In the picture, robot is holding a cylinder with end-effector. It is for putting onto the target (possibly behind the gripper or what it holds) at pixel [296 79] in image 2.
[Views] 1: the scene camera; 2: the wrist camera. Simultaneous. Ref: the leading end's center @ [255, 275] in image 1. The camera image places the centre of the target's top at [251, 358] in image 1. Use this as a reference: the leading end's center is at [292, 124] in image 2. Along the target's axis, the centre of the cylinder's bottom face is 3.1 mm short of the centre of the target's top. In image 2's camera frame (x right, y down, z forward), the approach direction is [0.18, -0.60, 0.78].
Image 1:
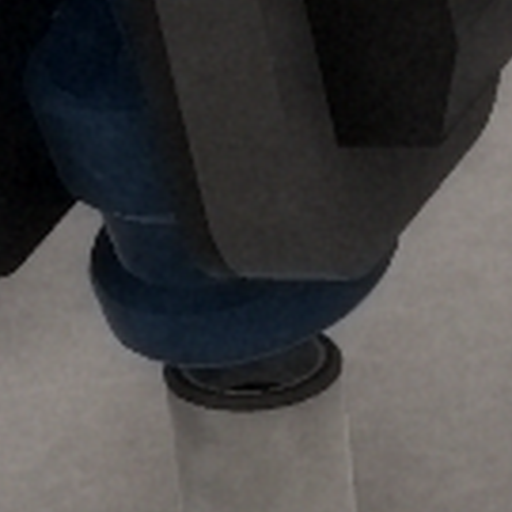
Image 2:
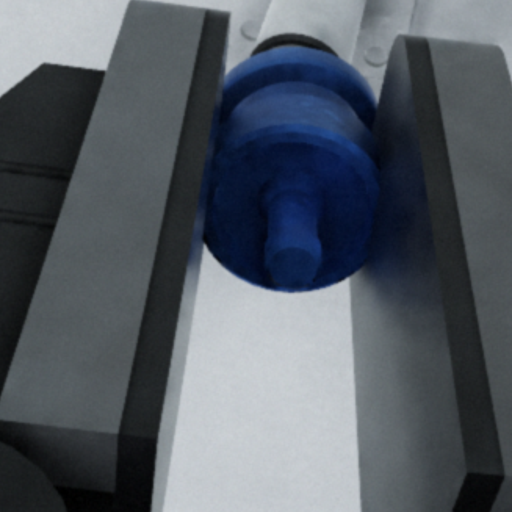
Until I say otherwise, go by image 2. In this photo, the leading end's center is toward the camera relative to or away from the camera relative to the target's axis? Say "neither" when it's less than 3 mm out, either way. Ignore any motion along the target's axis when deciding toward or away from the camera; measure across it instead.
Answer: neither
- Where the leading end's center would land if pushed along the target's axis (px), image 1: [261, 333]
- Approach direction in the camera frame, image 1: [0.09, 0.88, 0.47]
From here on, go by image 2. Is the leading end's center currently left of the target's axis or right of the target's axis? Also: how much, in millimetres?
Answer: 0.8 mm right
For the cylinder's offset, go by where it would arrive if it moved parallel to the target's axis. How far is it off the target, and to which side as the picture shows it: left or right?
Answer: 0.8 mm to the right
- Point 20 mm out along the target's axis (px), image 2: [246, 241]
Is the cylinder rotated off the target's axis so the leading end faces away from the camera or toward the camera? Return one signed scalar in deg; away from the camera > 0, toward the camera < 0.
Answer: 15
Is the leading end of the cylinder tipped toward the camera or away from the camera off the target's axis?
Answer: Away
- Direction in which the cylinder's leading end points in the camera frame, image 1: [0.32, 0.75, 0.58]
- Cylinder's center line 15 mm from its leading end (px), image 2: [293, 212]
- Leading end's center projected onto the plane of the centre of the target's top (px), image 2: [298, 103]
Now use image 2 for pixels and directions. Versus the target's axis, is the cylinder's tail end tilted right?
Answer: Yes
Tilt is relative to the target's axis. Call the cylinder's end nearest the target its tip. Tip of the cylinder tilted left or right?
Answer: Left
